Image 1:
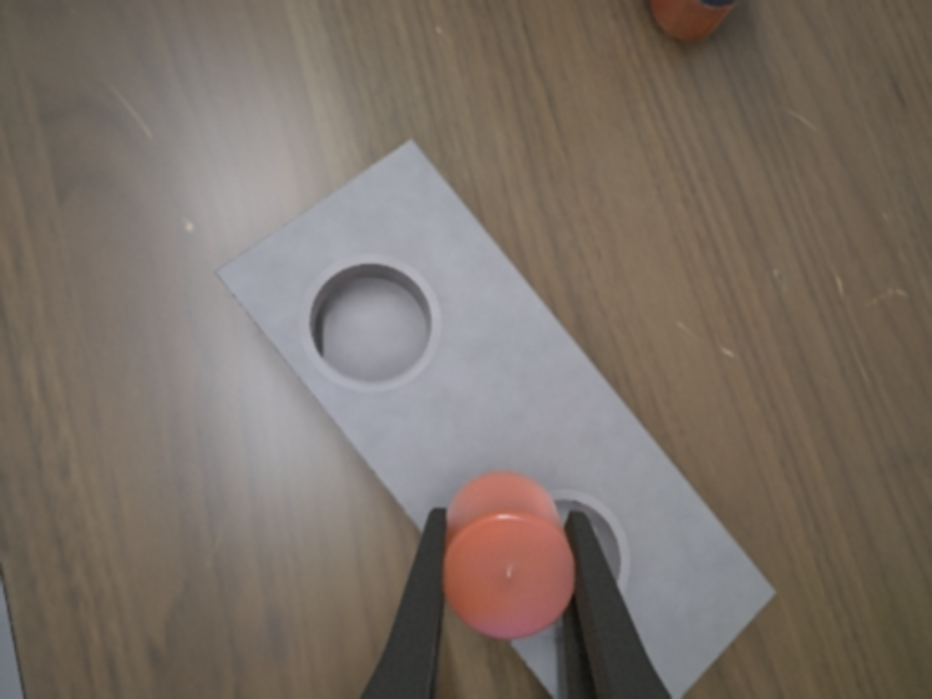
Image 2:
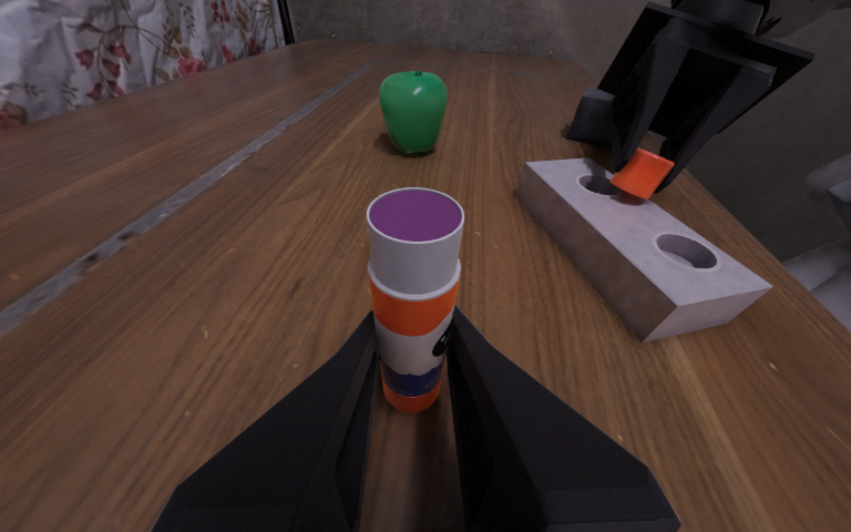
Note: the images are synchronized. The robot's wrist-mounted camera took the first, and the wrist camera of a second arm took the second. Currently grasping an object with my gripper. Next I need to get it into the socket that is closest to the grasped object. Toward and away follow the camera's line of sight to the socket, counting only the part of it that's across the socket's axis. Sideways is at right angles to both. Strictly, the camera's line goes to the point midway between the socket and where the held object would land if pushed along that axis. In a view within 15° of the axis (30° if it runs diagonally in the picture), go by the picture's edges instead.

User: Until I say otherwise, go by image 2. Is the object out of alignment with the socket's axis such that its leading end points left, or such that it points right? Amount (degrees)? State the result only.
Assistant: 8° left
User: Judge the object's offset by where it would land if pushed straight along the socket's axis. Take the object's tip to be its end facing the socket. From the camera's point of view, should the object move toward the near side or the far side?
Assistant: Toward the far side.
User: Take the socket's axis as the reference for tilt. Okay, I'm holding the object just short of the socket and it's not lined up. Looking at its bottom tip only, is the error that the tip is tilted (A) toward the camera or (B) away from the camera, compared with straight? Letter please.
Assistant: A
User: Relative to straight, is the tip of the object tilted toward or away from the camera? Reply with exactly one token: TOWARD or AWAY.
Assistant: TOWARD
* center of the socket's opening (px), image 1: (563, 561)
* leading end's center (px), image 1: (502, 526)
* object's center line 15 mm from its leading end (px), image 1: (505, 554)
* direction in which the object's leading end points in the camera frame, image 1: [0.01, -0.09, 1.00]
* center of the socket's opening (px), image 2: (600, 184)
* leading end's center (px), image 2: (628, 189)
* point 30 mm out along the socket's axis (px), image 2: (619, 145)
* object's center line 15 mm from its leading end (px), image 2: (643, 169)
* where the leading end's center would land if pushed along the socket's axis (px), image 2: (624, 196)
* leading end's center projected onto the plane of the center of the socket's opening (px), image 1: (497, 523)
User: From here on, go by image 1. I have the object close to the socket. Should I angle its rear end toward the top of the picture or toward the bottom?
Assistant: Top
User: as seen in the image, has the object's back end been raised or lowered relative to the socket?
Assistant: it's been lowered.
